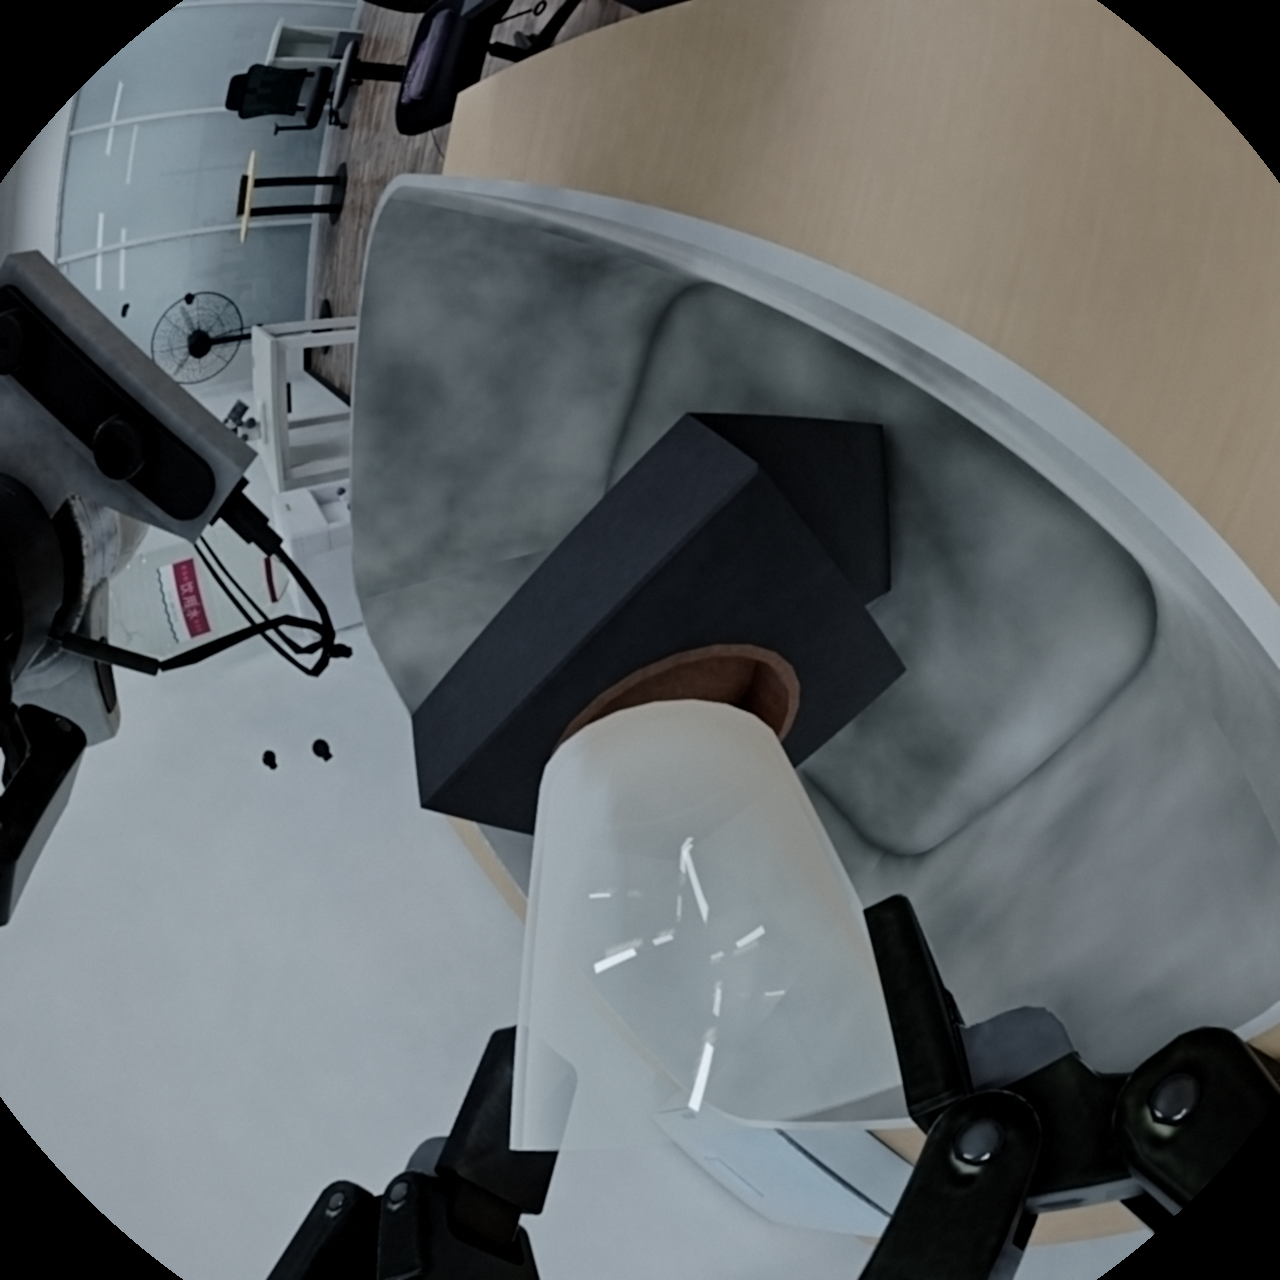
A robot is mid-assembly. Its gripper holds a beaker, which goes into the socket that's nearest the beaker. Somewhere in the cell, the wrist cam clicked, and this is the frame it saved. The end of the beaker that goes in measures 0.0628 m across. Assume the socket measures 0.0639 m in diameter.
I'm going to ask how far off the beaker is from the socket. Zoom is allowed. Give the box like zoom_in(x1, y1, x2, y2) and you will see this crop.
zoom_in(460, 580, 1160, 1280)
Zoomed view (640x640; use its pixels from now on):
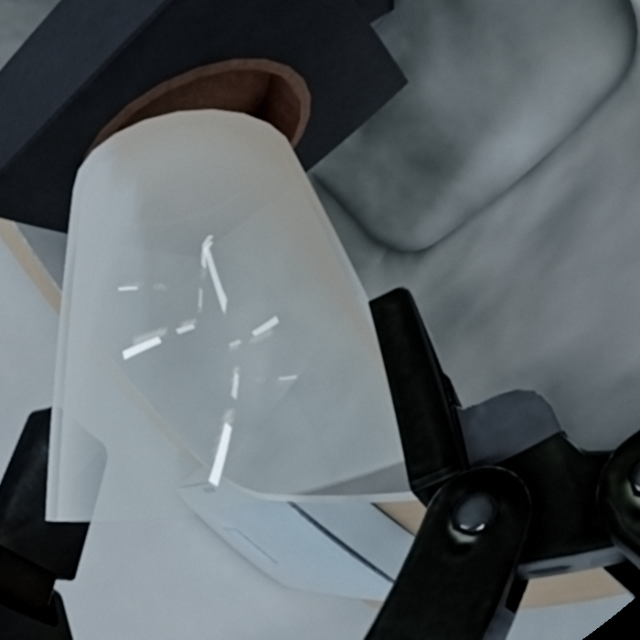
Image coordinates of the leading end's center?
(187, 191)
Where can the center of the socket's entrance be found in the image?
(202, 156)
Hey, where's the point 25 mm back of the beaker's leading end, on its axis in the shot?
(202, 272)
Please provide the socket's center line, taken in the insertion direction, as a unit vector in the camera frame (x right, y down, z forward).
[-0.35, -0.62, 0.70]
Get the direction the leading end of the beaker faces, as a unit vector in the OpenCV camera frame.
[-0.12, -0.60, 0.79]
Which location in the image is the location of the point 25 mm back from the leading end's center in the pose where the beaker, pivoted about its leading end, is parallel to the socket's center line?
(226, 270)
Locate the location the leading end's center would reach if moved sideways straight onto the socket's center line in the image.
(215, 181)
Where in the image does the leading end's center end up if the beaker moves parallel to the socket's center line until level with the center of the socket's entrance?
(174, 165)
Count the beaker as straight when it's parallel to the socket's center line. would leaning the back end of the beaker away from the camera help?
yes
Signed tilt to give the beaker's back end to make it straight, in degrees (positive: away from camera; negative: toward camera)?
+8°
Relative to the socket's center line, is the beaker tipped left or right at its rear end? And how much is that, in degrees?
12 degrees left
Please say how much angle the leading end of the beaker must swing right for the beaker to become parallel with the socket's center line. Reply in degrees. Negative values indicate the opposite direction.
-12
